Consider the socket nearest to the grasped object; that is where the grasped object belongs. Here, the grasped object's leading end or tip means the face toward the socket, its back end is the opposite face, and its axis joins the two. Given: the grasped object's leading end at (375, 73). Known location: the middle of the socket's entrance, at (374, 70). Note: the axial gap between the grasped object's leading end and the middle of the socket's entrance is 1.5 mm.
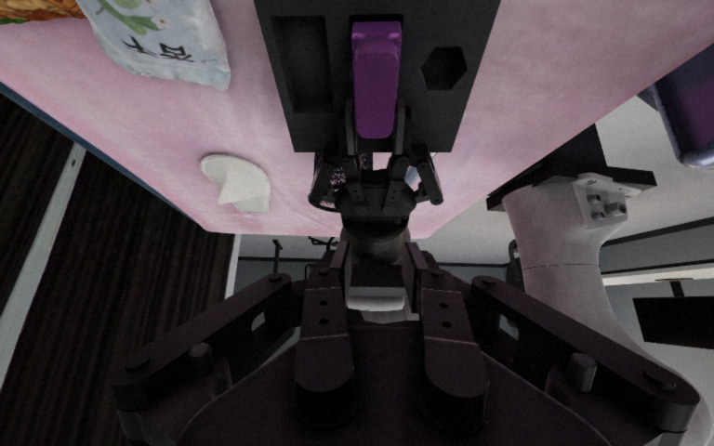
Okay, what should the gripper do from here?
It's lined up and straight, so guide it straight in.
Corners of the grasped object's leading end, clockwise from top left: (352, 22), (400, 20), (393, 113), (356, 113)
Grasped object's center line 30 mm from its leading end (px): (375, 95)
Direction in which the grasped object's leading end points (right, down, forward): [0.04, -0.81, 0.59]
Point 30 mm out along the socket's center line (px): (374, 93)
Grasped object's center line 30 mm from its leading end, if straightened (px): (375, 96)
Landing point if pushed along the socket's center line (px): (375, 72)
